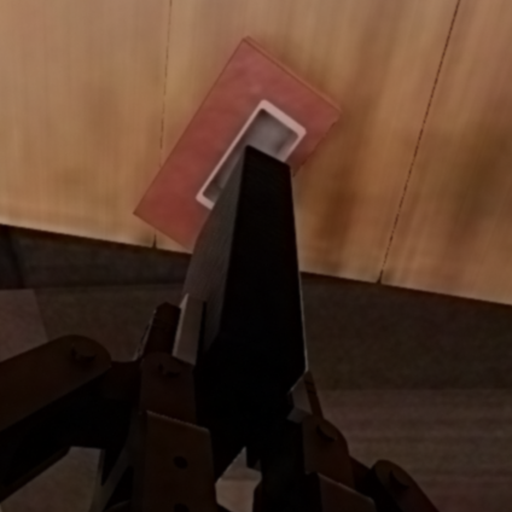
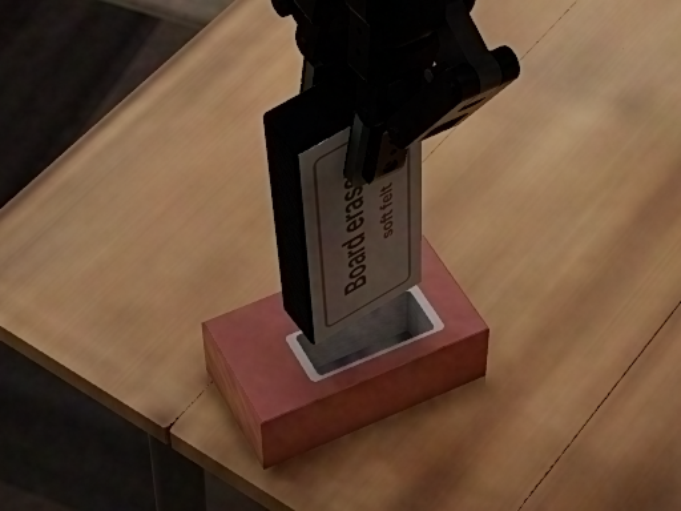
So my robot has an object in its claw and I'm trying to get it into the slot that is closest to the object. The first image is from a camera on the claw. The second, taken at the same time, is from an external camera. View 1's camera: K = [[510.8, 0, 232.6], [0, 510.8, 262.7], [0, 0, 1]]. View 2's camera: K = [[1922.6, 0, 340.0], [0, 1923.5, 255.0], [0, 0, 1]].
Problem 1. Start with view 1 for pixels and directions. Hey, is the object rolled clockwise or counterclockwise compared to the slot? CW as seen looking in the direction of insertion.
Counterclockwise
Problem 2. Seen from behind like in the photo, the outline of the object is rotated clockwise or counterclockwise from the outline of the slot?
counterclockwise
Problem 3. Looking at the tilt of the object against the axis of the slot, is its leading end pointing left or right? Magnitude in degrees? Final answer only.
3° left
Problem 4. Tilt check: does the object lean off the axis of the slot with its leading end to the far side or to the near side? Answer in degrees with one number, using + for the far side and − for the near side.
-5
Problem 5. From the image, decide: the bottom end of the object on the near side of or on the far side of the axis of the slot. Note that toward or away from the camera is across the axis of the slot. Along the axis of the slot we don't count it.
Far side
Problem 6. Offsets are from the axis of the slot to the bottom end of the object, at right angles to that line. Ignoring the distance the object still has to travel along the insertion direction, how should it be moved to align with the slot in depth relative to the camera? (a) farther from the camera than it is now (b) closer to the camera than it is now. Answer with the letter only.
b
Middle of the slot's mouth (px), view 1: (248, 165)
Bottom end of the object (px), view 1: (241, 203)
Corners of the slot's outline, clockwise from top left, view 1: (261, 107), (299, 135), (237, 219), (201, 194)
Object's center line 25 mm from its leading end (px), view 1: (238, 227)
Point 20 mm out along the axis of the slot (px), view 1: (246, 176)
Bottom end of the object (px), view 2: (353, 295)
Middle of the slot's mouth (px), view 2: (365, 332)
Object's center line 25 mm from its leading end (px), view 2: (351, 263)
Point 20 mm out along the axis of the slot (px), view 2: (365, 304)
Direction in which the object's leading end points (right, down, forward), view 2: [0.03, 0.56, 0.83]
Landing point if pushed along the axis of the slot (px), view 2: (353, 346)
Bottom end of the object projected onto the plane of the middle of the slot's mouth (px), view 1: (247, 182)
